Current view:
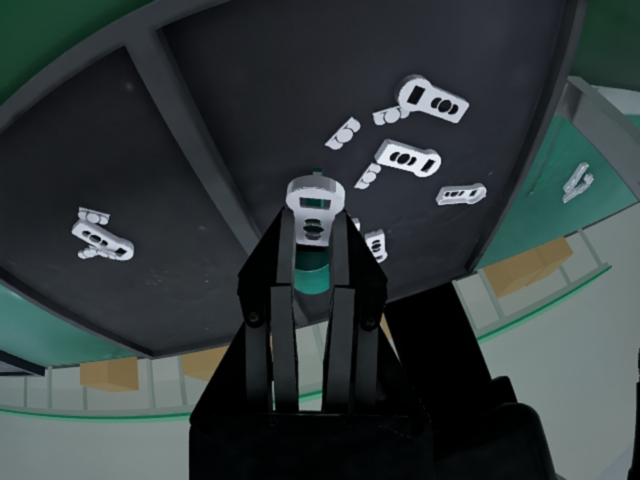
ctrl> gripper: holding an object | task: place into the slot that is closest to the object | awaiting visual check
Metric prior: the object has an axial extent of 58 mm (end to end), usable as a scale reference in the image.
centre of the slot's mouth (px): (308, 245)
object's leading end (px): (313, 238)
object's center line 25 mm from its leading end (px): (314, 218)
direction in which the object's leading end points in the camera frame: [-0.04, 0.39, 0.92]
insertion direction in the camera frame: [0.05, 0.54, 0.84]
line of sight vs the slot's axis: 32°
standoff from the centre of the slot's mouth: 4.0 mm
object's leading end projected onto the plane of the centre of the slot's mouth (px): (313, 242)
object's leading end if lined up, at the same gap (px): (308, 241)
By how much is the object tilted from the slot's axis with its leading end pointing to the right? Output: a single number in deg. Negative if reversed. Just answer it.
-4
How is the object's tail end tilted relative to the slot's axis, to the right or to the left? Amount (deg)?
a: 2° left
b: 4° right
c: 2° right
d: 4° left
b
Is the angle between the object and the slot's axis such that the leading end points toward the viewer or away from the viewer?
away
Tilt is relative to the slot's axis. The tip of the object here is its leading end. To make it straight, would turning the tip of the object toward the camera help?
Yes
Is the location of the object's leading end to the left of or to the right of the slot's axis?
right
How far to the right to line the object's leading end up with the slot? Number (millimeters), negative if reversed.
-2.9
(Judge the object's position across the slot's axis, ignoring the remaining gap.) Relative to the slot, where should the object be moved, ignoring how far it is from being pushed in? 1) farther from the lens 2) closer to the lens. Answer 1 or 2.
2
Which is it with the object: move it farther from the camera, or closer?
Move it closer to the camera, 1.2 mm.
